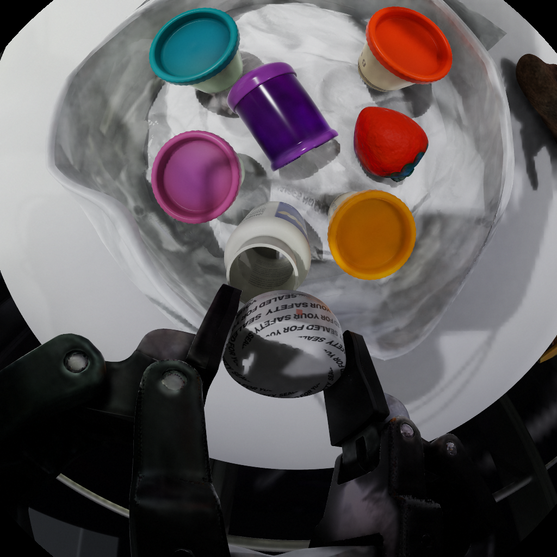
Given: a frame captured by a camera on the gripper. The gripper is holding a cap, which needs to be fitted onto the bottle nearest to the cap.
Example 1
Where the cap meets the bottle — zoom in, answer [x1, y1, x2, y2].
[210, 200, 400, 390]
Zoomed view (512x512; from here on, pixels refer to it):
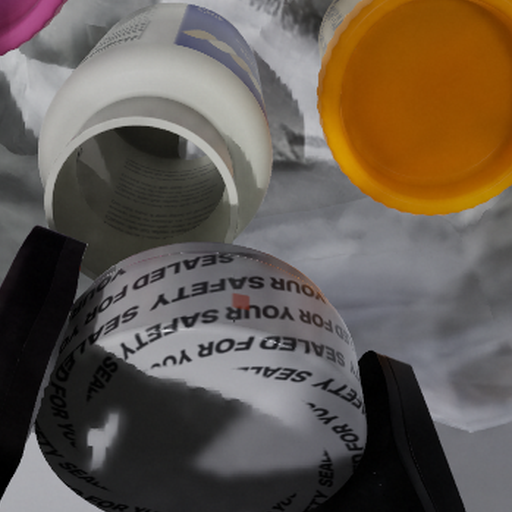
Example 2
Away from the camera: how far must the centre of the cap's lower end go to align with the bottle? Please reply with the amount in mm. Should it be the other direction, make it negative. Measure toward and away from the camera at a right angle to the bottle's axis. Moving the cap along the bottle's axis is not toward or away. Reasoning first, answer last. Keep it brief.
Leading end at (204, 351), bottle at (140, 212)
Gap along the axis ≈ 26.4 mm
Pushed straight on, it lands at (209, 255)
Its miss has a component of 32.6 px further from the camera
Scale that way ≈ 5.24 px/mm
Offset = 32.6 / 5.24 = 6.2 mm
Answer: -6.2
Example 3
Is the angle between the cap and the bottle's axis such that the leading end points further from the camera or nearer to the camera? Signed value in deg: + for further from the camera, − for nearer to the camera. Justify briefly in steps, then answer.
Leading end at (204, 351)
10 mm back along its center line: (201, 406)
If it were straight, that would be at (202, 401)
The difference has a component of 5.2 px further from the camera
At about 5.83 px/mm, that's 5.2 / 5.83 = 0.9 mm
Its back end leans asin(0.9 / 10) = 5° that way, so its leading end points nearer to the camera
Answer: -5
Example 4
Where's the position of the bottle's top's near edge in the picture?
(151, 117)
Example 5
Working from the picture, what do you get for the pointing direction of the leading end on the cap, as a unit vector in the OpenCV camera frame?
[0.06, -0.52, 0.85]
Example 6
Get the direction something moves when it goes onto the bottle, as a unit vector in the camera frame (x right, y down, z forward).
[0.05, -0.44, 0.89]
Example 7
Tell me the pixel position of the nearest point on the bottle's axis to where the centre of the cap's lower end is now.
(117, 302)
